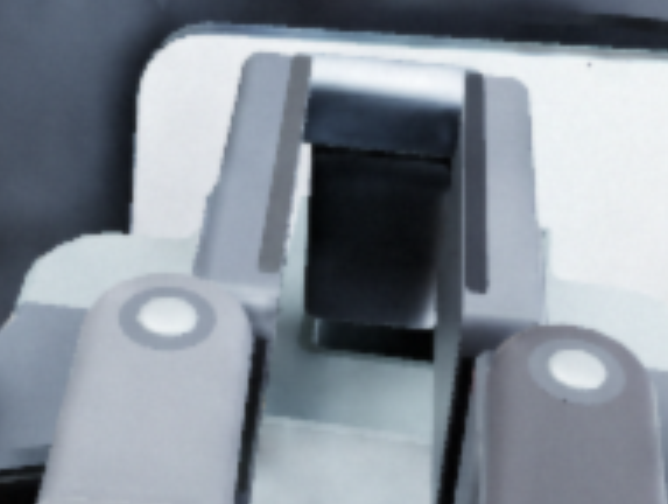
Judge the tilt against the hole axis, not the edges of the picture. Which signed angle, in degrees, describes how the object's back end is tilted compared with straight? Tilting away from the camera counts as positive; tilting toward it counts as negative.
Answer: +2°

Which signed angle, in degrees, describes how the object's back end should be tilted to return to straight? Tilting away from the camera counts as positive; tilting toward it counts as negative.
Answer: -2°

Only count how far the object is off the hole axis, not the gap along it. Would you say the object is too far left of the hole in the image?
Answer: Yes

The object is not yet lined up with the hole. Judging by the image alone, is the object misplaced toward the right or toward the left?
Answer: Toward the left

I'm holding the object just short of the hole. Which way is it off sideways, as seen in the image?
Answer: Left.

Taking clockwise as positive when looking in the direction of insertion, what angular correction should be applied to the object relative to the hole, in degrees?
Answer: 3°

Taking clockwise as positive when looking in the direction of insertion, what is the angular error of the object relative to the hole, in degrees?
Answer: -3°

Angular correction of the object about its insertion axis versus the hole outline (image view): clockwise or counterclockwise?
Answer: clockwise
